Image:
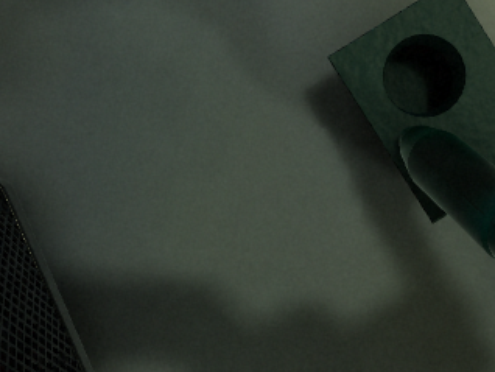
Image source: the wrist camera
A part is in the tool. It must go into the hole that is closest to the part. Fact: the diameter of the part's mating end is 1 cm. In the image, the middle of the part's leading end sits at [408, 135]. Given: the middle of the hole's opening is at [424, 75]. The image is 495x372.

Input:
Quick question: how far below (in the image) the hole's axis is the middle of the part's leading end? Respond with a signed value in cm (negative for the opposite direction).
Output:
1.03
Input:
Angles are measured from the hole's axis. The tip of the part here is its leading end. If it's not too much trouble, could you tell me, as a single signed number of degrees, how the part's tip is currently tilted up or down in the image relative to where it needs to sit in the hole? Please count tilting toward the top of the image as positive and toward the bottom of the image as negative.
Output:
+15°
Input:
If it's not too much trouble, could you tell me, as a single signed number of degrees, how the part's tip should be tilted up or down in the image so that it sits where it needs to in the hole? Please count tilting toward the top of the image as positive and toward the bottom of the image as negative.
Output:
-15°
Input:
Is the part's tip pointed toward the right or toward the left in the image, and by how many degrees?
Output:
Toward the left, 19°
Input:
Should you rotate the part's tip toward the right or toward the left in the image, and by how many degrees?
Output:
Toward the right, 19°
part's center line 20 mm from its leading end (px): [452, 173]
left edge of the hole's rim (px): [382, 75]
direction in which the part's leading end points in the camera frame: [-0.40, -0.24, 0.89]
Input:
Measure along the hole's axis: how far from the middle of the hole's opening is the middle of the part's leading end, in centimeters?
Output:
Unclear from nearly end-on: probably 0.00 to 1.40 cm. A look from the side would settle it.
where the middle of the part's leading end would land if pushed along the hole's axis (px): [407, 134]
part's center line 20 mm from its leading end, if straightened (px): [410, 140]
